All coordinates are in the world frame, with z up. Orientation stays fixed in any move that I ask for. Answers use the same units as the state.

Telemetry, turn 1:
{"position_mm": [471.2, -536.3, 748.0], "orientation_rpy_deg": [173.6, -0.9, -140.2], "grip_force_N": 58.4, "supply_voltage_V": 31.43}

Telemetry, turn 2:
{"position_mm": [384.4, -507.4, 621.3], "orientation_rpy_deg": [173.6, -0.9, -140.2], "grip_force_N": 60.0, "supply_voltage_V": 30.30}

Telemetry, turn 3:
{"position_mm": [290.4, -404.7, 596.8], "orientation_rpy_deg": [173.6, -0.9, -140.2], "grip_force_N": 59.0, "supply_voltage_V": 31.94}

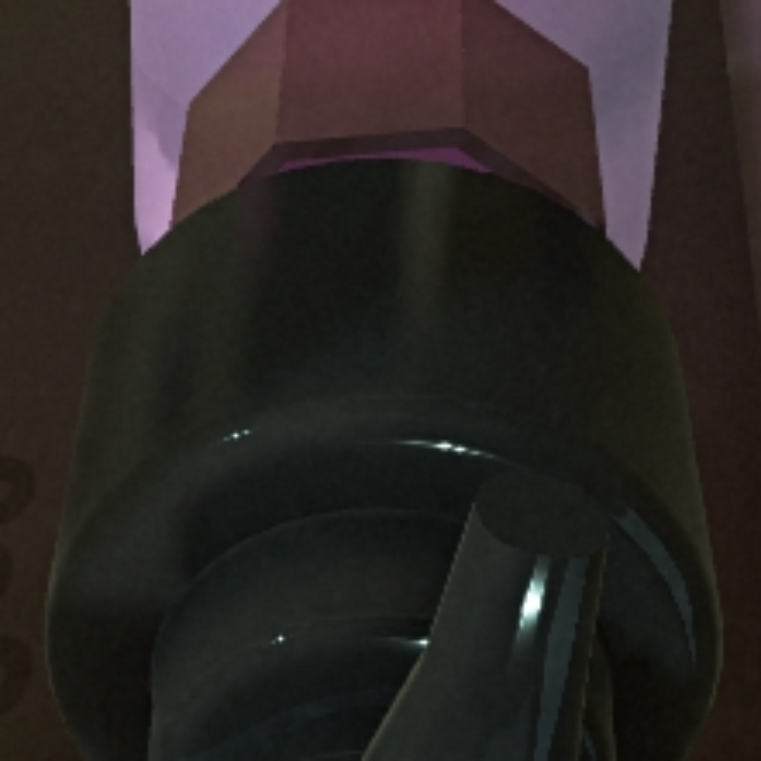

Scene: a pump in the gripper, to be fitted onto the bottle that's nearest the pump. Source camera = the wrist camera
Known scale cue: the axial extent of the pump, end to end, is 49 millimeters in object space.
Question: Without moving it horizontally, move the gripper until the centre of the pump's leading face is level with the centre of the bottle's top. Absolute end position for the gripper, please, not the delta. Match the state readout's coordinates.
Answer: [290.4, -404.7, 585.7]
